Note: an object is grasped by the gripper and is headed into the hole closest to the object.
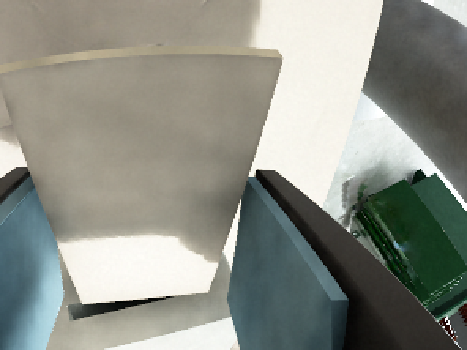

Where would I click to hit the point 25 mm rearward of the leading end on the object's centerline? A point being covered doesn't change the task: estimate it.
(144, 249)
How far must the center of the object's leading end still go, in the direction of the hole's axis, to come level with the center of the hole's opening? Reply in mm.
4.5 mm
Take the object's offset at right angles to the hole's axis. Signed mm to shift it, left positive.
3.7 mm
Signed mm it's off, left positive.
-3.7 mm
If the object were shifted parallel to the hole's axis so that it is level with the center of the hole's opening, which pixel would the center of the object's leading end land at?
(145, 302)
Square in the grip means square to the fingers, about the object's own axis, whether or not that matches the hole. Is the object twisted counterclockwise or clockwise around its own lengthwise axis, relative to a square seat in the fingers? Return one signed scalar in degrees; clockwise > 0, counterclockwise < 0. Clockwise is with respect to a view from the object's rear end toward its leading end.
-7
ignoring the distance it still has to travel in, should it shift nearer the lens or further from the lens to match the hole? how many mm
further from the lens, 1.4 mm
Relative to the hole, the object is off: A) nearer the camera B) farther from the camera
A
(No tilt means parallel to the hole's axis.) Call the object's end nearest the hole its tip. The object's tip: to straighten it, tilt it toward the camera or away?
Toward, by 5°.
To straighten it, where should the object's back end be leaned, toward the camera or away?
It should be leaned away from the camera.
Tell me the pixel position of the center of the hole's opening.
(132, 298)
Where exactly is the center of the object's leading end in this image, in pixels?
(145, 294)
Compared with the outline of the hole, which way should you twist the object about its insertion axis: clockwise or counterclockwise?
Twist it counterclockwise.
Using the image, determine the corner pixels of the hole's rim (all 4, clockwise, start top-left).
(67, 305), (192, 276), (197, 291), (69, 321)
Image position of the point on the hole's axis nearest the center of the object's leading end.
(132, 291)
